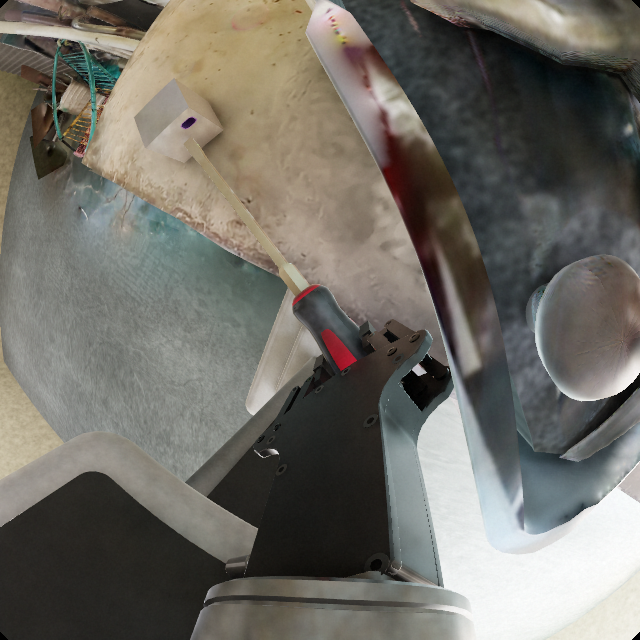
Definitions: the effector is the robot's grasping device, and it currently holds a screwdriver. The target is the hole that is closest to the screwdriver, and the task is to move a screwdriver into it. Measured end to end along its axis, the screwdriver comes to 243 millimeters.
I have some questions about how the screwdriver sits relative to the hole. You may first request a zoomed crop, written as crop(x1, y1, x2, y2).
crop(130, 100, 230, 200)
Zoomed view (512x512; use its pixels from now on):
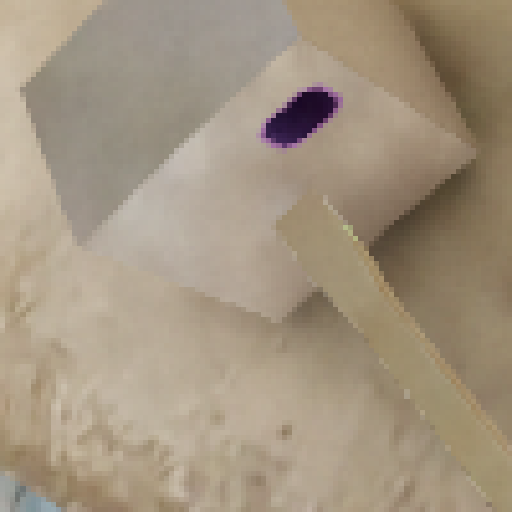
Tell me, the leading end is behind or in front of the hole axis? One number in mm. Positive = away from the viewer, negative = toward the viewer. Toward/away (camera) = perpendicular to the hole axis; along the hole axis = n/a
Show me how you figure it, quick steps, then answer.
Leading end at (294, 206), hole at (300, 118)
Gap along the axis ≈ 14.4 mm
Pushed straight in, it lands at (263, 142)
Its miss has a component of 4.8 px away from the viewer
Scale that way ≈ 4.26 px/mm
Offset = 4.8 / 4.26 = 1.1 mm
=> 1.1
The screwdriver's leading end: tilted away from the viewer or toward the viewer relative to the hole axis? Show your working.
If it were straight, the screwdriver would be seen about 51° from end-on
It's seen about 49° from end-on
Its back end leans 51 - 49 = 2° toward the viewer, so its leading end points away from the viewer
=> away
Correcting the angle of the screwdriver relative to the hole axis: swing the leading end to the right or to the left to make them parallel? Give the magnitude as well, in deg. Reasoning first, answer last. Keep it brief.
Leading end at (294, 206)
50 mm back along its center line: (469, 434)
If it were straight, that would be at (423, 470)
The difference has a component of 57.2 px to the right
At about 7.89 px/mm, that's 57.2 / 7.89 = 7.2 mm
Its back end leans asin(7.2 / 50) = 8° that way, so its leading end points to the left
=> right, 8°
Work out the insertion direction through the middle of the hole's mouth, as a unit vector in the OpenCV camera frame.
[-0.48, -0.88, -0.03]
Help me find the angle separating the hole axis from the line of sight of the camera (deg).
48°
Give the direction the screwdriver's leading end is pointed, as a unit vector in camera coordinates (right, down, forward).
[-0.61, -0.80, -0.01]
